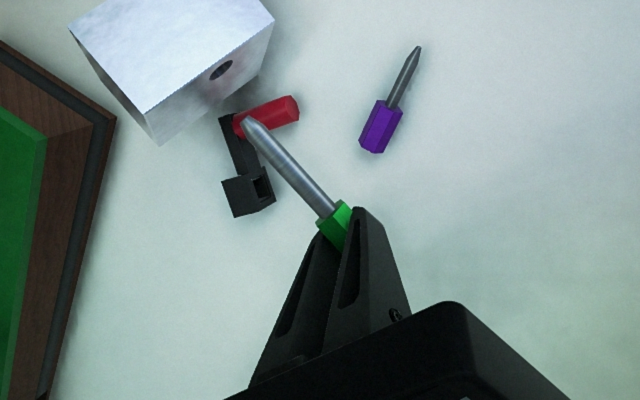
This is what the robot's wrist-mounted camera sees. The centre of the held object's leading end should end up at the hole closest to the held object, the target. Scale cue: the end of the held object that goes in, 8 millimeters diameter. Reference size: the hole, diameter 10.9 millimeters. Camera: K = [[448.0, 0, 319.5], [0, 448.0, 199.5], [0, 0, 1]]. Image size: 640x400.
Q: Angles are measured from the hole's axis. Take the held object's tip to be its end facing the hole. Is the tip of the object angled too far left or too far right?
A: Too far left

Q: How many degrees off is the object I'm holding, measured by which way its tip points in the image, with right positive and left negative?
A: -2°

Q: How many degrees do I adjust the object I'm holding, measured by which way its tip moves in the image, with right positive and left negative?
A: 2°

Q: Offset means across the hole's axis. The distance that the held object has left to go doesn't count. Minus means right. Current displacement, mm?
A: 5 mm

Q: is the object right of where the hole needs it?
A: no

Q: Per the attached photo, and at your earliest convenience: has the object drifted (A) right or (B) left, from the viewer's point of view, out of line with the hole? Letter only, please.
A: B

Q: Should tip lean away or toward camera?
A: away
